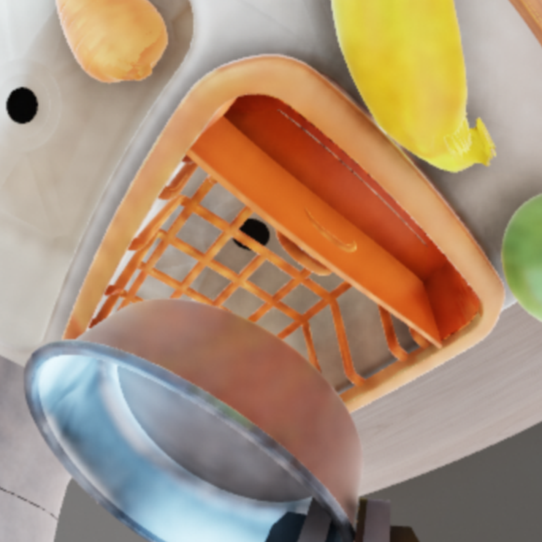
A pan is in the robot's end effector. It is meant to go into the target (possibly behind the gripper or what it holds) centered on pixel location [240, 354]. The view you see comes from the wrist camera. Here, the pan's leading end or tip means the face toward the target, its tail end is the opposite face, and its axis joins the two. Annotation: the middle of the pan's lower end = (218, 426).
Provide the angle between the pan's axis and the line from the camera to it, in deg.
56.8

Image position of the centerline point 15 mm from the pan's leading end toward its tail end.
(193, 463)

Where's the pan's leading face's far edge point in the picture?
(208, 488)

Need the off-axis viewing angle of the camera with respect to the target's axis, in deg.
50.1

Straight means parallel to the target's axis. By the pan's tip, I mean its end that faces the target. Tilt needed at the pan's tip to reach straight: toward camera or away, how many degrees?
Toward, 8.3°

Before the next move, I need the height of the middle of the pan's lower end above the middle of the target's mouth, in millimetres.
28.5

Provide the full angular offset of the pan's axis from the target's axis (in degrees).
23.5
